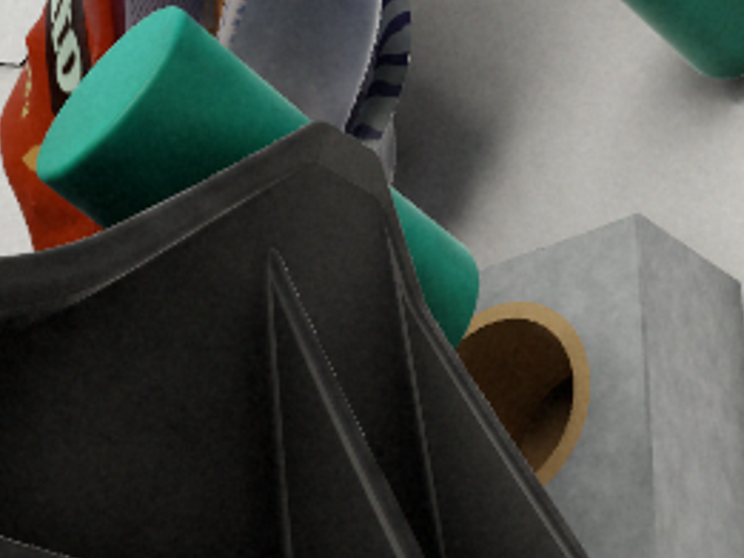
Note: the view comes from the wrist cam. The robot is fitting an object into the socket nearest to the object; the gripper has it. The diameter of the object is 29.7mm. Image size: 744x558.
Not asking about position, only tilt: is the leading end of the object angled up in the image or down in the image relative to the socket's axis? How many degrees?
Down, 8°

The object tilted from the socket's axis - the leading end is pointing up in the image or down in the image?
Down

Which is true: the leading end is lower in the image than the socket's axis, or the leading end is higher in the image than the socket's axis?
Higher

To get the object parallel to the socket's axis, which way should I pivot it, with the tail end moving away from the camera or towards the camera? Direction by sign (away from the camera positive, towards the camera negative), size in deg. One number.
-7

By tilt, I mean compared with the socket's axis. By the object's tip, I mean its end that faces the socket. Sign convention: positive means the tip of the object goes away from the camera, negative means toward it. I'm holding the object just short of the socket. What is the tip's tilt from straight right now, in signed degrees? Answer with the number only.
-7
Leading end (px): (407, 322)
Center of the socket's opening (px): (493, 406)
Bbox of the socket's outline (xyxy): [420, 318, 573, 497]
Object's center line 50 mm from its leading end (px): (158, 134)
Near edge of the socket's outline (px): (563, 436)
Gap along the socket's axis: 27.2 mm
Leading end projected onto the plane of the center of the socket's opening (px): (514, 371)
